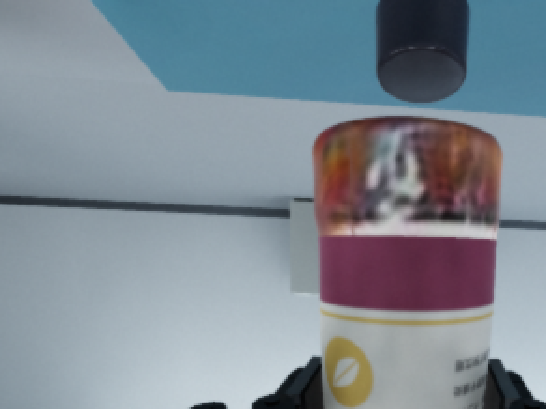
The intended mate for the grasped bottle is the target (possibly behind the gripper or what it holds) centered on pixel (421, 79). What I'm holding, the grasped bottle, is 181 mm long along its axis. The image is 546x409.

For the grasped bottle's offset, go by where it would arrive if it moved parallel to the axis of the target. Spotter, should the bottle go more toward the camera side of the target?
No

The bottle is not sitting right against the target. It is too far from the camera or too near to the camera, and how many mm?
Too near to the camera, by 1.7 mm.

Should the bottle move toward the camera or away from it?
away

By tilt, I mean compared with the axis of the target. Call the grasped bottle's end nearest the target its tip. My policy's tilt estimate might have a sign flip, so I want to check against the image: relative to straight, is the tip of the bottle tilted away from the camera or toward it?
The tip is tilted toward the camera.

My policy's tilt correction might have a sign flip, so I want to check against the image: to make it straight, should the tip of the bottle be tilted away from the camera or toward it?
The tip should be tilted away from the camera.

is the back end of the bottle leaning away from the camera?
yes

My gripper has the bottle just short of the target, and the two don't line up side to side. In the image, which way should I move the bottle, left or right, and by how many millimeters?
Right, 3.9 mm

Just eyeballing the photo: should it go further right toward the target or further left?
It should go further right.
